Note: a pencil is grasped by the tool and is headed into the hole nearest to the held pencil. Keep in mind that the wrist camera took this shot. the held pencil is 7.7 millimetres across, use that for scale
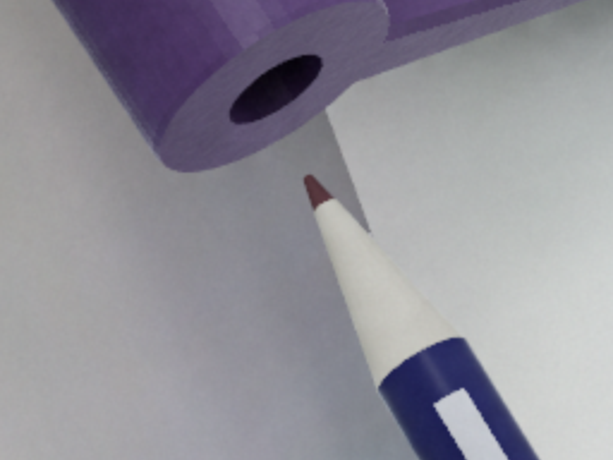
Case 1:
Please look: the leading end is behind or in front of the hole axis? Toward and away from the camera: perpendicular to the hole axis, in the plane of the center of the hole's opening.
in front

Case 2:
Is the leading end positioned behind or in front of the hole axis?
in front

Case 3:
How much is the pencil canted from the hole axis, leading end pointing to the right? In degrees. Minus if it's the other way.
3

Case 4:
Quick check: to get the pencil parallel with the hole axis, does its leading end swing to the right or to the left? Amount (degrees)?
3 deg left

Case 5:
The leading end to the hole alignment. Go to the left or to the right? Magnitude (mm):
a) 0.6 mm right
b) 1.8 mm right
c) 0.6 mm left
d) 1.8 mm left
b

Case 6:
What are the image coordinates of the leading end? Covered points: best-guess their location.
[306, 175]

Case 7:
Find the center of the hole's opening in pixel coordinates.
[275, 89]

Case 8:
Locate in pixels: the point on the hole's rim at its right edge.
[322, 58]

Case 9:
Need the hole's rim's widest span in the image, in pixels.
109

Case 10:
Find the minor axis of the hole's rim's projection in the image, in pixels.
39

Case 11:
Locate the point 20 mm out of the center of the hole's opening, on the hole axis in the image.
[414, 294]

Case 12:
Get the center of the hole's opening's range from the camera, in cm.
17.4 cm

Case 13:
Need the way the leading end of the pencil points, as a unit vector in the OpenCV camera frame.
[-0.51, -0.83, 0.22]

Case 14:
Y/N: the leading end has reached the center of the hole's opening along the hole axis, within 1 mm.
no

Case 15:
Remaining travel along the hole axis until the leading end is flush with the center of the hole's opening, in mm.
8.9 mm

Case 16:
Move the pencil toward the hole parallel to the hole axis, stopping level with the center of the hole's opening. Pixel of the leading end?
[244, 82]

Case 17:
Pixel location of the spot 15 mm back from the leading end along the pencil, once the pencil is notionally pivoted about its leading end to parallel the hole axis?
[414, 335]
